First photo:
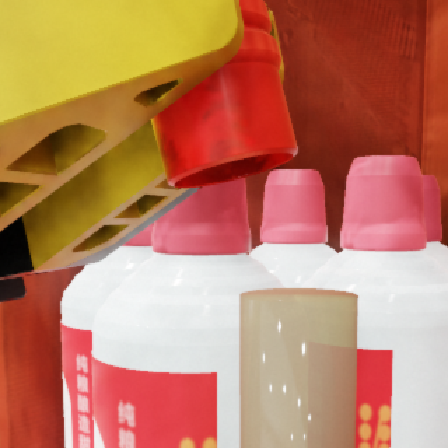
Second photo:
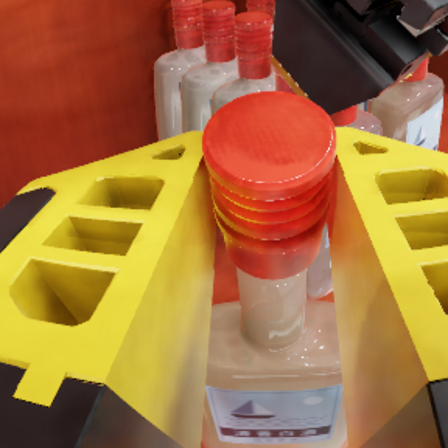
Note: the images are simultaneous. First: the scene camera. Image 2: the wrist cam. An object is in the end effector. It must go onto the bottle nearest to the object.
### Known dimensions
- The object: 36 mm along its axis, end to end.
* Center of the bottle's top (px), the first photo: (298, 294)
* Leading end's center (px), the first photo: (234, 171)
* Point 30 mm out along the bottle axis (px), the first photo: (300, 96)
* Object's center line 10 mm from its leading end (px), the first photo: (218, 108)
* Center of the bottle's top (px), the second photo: (271, 261)
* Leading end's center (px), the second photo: (273, 240)
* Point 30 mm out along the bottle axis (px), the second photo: (269, 174)
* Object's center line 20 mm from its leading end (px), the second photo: (271, 189)
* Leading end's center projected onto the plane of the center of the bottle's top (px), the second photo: (274, 291)
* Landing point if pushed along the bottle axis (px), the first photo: (234, 293)
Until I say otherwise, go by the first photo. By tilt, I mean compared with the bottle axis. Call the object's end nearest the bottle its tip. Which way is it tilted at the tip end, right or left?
right
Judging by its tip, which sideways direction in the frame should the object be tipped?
Left
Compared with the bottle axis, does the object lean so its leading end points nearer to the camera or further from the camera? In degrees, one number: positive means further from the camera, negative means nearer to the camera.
-4
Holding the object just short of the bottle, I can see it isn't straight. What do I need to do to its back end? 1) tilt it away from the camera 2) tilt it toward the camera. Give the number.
2
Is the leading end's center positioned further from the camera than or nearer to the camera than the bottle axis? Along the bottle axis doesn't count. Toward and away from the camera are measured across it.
Further
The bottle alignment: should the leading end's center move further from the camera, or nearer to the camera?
Nearer
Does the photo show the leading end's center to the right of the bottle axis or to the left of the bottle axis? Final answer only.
Left
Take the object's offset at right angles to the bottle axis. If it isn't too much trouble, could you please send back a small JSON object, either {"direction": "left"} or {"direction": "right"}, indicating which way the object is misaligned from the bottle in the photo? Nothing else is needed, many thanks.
{"direction": "left"}
